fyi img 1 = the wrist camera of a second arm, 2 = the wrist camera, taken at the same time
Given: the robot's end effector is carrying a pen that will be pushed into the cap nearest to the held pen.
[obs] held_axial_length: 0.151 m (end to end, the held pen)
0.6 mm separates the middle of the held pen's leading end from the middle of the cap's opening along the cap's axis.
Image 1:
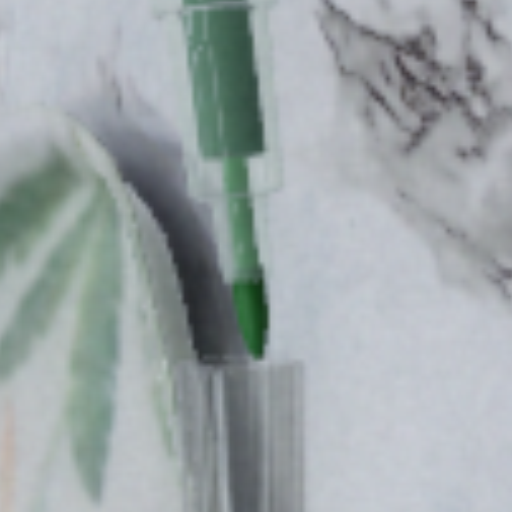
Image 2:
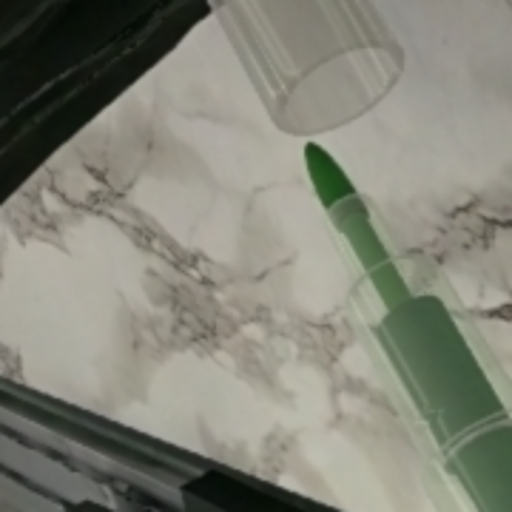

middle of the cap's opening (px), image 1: (241, 363)
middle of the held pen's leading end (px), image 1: (258, 360)
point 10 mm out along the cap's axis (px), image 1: (239, 239)
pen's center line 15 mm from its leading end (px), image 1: (235, 168)
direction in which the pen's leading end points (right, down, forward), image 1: [0.11, 0.99, 0.11]
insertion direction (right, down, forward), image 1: [0.01, 0.99, 0.15]
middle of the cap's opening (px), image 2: (340, 89)
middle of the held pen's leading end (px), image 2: (307, 142)
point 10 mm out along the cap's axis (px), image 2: (408, 205)
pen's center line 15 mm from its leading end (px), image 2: (402, 306)
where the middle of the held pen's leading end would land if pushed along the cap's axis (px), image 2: (303, 135)
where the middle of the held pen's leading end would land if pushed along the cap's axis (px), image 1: (258, 368)
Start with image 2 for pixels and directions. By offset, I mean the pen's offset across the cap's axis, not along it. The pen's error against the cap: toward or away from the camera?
Away
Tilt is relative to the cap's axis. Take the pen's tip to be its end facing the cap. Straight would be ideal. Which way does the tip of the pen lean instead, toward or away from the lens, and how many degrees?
Away from the lens, 7°
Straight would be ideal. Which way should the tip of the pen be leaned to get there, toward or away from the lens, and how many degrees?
Toward the lens, 7°
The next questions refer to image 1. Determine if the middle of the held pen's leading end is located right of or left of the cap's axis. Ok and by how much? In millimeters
1.4 mm right
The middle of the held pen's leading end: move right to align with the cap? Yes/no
no
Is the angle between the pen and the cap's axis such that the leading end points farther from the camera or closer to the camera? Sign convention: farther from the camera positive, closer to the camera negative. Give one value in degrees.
-3
